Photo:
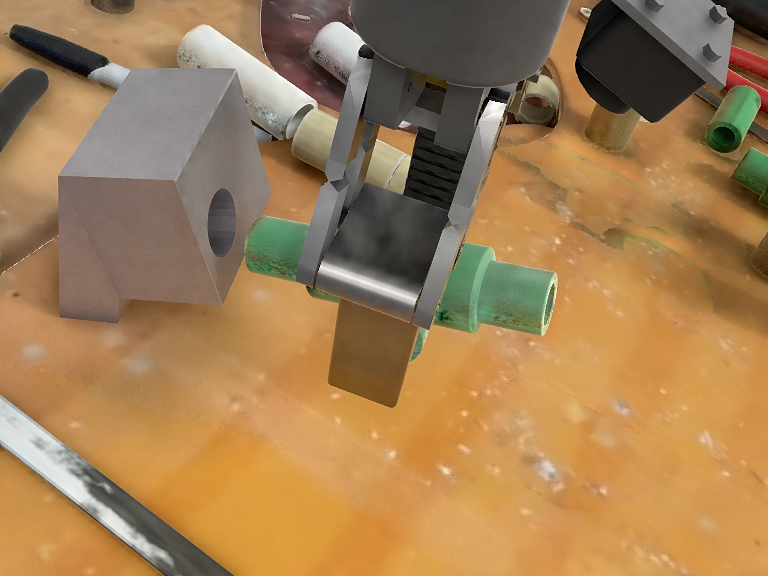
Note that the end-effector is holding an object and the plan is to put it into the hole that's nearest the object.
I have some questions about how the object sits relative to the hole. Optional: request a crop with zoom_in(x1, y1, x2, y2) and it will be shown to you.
zoom_in(180, 150, 370, 340)
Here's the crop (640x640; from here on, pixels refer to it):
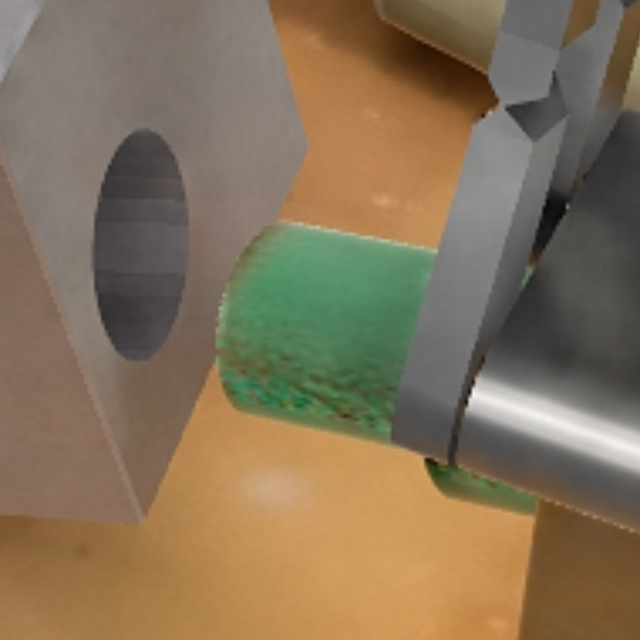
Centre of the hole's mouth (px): (142, 246)
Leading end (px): (263, 317)
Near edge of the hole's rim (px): (92, 242)
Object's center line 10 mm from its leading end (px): (352, 335)
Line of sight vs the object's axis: 63°
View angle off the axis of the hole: 66°
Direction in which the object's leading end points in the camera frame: [-0.93, -0.19, 0.32]
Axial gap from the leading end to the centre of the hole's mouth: 13.2 mm
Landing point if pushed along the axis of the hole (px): (141, 310)
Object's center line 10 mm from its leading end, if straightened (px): (357, 323)

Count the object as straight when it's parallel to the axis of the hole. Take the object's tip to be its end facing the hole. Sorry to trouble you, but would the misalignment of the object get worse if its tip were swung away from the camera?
Yes

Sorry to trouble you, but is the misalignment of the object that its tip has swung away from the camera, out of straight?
Yes

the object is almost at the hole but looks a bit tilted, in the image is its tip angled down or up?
its tip is angled up.

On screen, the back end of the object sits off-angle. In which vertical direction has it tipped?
Down

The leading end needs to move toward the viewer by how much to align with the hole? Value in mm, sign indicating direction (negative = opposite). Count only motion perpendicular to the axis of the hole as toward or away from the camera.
0.5
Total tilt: 9°
